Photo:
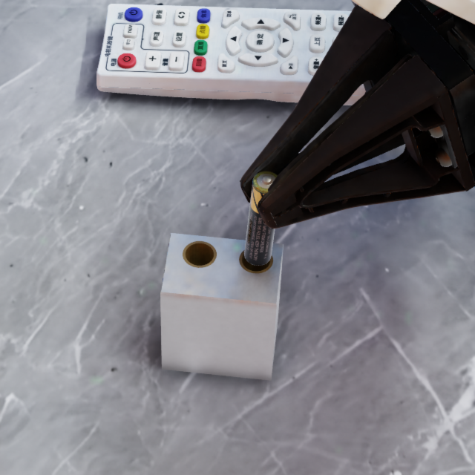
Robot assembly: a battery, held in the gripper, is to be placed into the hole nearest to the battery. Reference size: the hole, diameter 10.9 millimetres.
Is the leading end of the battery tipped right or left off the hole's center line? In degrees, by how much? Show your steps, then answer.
Leading end at (257, 256)
30 mm back along its center line: (263, 204)
If it were straight, that would be at (260, 205)
The difference has a component of 3.6 px right
At about 2.73 px/mm, that's 3.6 / 2.73 = 1.3 mm
Its tail end leans asin(1.3 / 30) = 2° that way, so its leading end points left
Answer: left, 2°
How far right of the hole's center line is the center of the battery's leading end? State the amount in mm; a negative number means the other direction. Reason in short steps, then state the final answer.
Leading end at (257, 256), hole at (256, 259)
Gap along the axis ≈ 2.4 mm
Pushed straight in, it lands at (257, 260)
Its miss has a component of 1.2 px right
Scale that way ≈ 2.62 px/mm
Offset = 1.2 / 2.62 = 0.5 mm
Answer: 0.5
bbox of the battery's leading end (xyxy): [244, 245, 271, 266]
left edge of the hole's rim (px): (241, 259)
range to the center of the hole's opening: 62.5 cm
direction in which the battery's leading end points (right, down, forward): [-0.07, 0.64, 0.77]
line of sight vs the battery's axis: 39°
